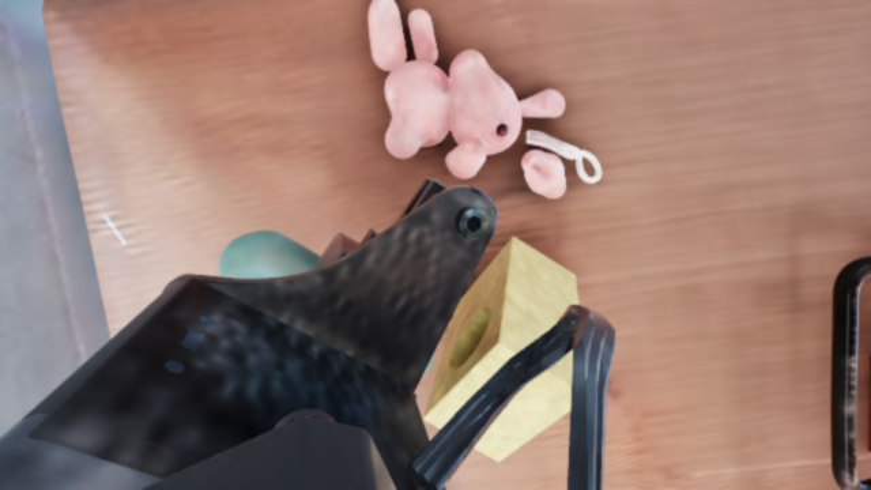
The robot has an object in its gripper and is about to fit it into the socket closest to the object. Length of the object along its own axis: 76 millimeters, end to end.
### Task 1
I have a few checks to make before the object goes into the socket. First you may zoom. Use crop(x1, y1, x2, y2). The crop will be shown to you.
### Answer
crop(160, 110, 540, 490)
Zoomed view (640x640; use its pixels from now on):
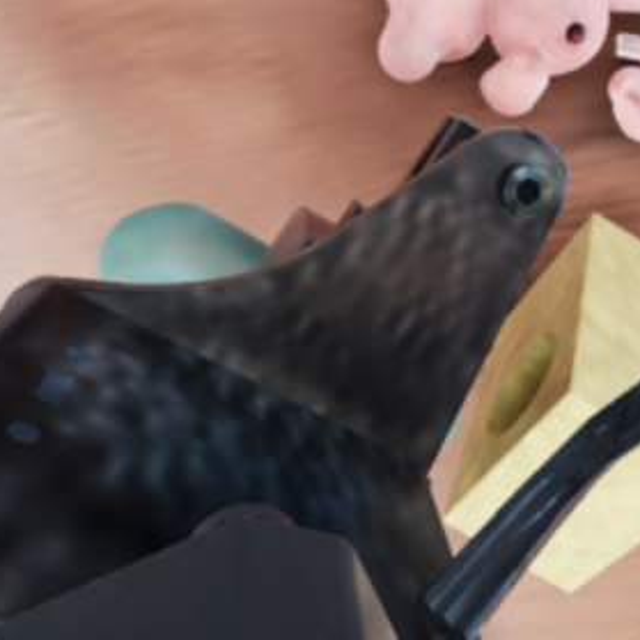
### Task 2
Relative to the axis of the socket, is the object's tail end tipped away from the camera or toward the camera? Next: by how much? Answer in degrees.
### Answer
Toward, 10 deg
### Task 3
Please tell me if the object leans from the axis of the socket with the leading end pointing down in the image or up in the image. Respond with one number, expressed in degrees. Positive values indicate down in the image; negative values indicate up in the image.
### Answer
1
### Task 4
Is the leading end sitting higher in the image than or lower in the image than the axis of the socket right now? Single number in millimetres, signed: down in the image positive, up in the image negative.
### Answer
15.7
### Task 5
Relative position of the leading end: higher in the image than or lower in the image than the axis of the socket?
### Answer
Lower
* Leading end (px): [449, 431]
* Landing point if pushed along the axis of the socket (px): [485, 452]
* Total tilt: 11 deg
